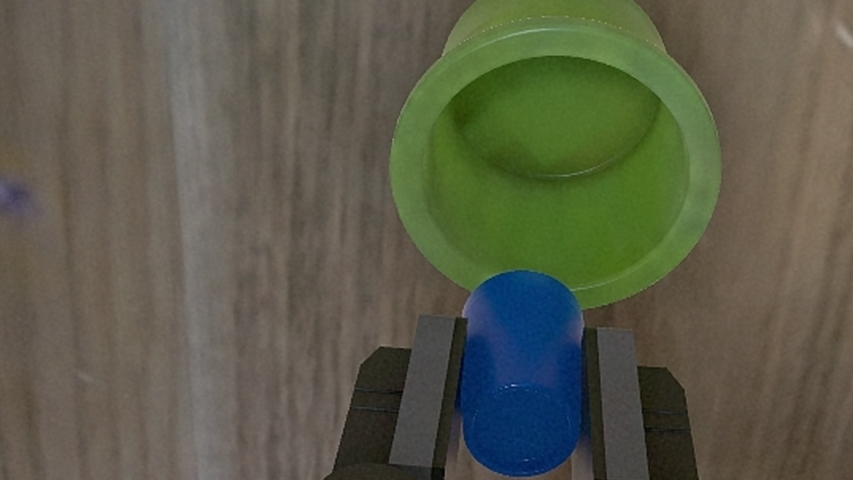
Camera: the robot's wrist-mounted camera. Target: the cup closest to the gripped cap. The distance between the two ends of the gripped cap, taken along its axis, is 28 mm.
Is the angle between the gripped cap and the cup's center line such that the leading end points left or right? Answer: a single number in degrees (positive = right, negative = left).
-1

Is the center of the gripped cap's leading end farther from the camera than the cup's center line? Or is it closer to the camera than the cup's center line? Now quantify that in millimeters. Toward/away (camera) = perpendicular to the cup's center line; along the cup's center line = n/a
15 mm farther

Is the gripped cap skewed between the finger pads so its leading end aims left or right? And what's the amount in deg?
1° left

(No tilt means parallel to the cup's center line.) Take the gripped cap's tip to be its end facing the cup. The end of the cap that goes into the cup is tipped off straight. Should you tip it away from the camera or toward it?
toward

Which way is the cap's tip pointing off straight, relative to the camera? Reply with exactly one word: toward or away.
away
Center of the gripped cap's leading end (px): (522, 322)
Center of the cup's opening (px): (555, 179)
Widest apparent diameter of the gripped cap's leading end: 122 px
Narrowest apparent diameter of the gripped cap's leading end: 103 px
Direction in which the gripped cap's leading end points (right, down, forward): [0.00, -0.49, 0.87]
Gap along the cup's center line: 17 mm
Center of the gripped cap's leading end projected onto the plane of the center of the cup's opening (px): (523, 258)
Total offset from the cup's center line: 16 mm
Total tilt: 5°
